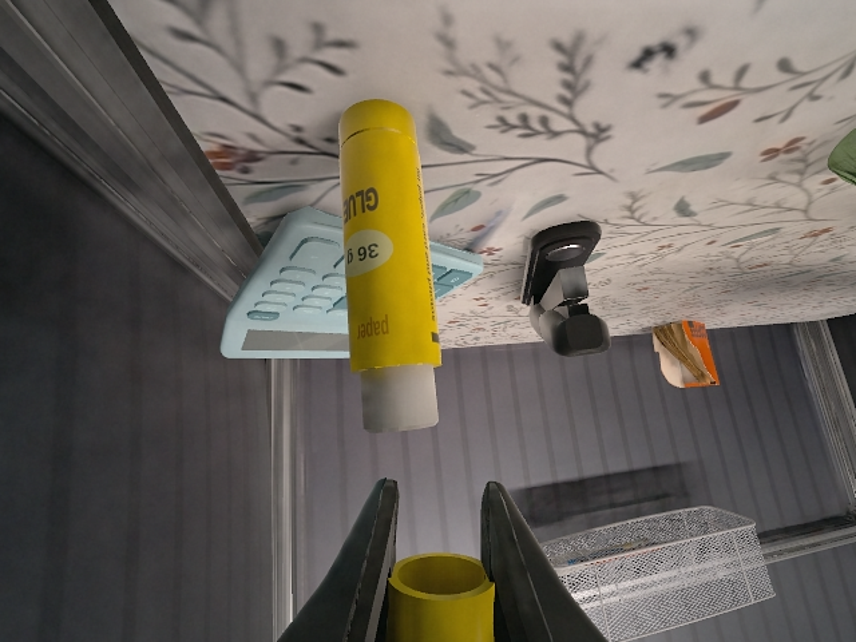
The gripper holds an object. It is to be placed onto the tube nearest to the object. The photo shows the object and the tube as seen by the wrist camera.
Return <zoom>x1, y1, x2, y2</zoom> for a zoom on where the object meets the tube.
<zoom>260, 332, 570, 642</zoom>
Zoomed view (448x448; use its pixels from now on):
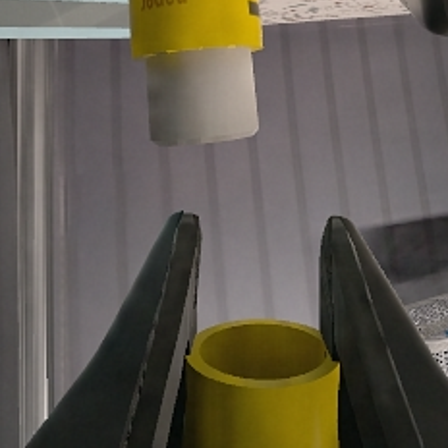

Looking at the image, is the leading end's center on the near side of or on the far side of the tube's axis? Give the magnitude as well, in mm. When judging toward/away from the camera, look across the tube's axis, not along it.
Can't tell exactly from this view: probably between 8.0 mm to the near side and 10.0 mm to the far side. A closer look or another angle would help.

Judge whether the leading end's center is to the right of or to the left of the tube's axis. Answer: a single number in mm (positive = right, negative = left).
6.7

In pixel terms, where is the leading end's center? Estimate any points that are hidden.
(262, 348)

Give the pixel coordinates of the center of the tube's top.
(205, 139)

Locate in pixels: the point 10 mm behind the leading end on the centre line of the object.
(263, 419)

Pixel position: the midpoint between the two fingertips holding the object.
(262, 246)

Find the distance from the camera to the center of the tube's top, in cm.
9.7 cm

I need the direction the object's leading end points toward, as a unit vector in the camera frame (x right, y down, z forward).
[0.00, -0.97, 0.25]

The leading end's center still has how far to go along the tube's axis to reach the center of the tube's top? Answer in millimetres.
34.2 mm

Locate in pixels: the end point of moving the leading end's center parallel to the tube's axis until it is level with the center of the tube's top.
(242, 135)
